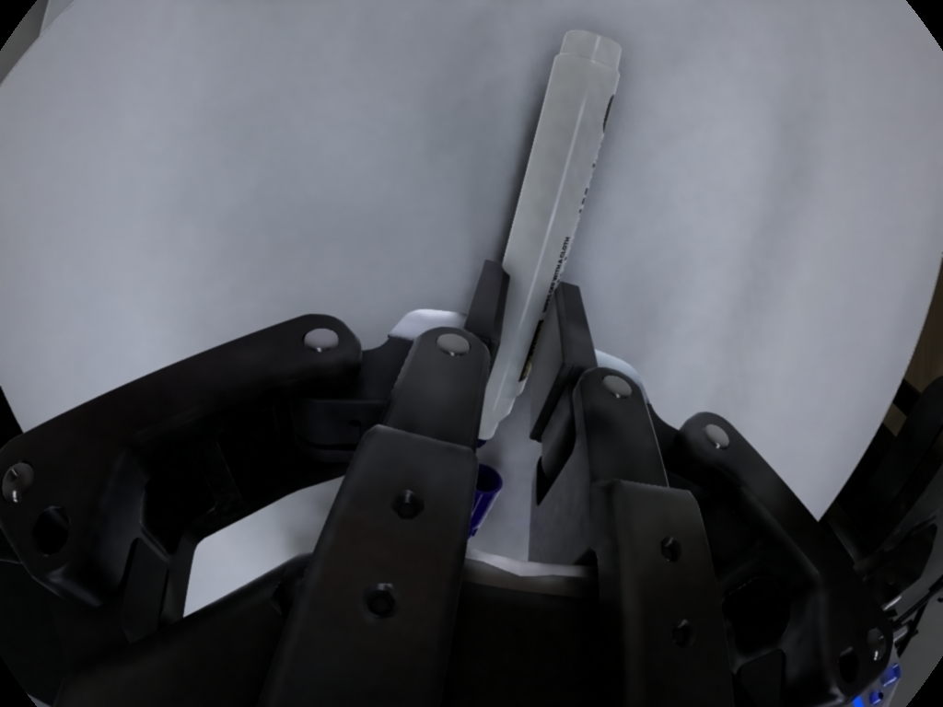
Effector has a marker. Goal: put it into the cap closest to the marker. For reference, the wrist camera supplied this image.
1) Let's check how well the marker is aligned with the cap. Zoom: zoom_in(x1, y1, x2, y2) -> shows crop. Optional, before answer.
zoom_in(390, 380, 520, 510)
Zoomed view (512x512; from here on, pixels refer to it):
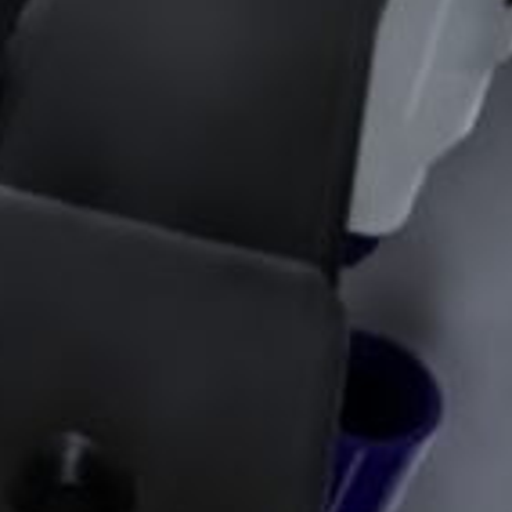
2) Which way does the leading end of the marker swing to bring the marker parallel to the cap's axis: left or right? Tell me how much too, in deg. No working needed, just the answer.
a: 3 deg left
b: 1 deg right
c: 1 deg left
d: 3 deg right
a
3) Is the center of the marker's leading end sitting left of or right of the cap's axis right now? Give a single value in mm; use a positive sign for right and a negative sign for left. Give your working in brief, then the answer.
Leading end at (345, 263), cap at (364, 386)
Gap along the axis ≈ 16.7 mm
Pushed straight in, it lands at (294, 389)
Its miss has a component of 63.2 px left
Scale that way ≈ 10.67 px/mm
Offset = 63.2 / 10.67 = 5.9 mm
Final answer: -5.9
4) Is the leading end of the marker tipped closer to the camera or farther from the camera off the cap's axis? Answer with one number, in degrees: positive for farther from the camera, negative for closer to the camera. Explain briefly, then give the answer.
Leading end at (345, 263)
20 mm back along its center line: (400, 90)
If it were straight, that would be at (417, 81)
The difference has a component of 13.6 px closer to the camera
At about 7.13 px/mm, that's 13.6 / 7.13 = 1.9 mm
Its rear end leans asin(1.9 / 20) = 5° that way, so its leading end points farther from the camera
Final answer: +5
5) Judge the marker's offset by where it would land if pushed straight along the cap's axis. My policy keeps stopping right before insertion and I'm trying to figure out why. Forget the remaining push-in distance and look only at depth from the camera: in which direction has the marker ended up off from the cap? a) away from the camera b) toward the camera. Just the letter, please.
b
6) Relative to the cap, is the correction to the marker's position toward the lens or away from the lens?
Away from the lens
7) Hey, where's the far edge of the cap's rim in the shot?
(382, 342)
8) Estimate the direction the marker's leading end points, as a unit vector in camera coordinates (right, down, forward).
[-0.20, 0.82, 0.54]
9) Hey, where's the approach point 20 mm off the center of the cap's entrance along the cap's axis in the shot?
(431, 235)
